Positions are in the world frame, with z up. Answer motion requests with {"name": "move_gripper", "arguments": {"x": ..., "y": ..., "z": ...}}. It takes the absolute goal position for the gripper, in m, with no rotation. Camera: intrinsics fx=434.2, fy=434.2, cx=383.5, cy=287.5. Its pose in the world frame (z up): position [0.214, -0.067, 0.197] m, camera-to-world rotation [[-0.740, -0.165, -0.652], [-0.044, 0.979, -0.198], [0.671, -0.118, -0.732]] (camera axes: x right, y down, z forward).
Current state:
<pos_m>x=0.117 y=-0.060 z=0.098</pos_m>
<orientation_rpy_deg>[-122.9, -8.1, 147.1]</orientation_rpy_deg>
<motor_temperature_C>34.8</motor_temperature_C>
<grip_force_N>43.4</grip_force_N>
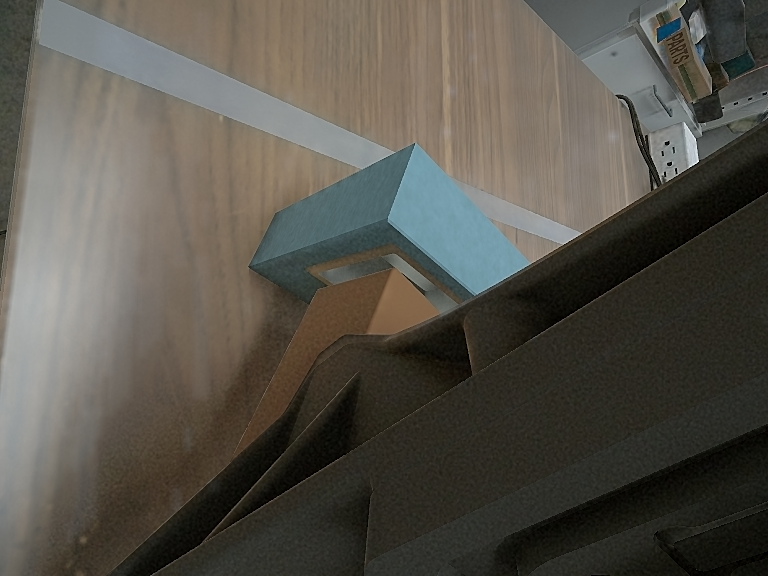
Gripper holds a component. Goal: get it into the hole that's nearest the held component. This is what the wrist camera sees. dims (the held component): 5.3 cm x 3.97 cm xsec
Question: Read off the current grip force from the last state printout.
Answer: 43.4 N
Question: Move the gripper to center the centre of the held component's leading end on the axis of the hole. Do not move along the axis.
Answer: {"name": "move_gripper", "arguments": {"x": 0.114, "y": -0.059, "z": 0.093}}
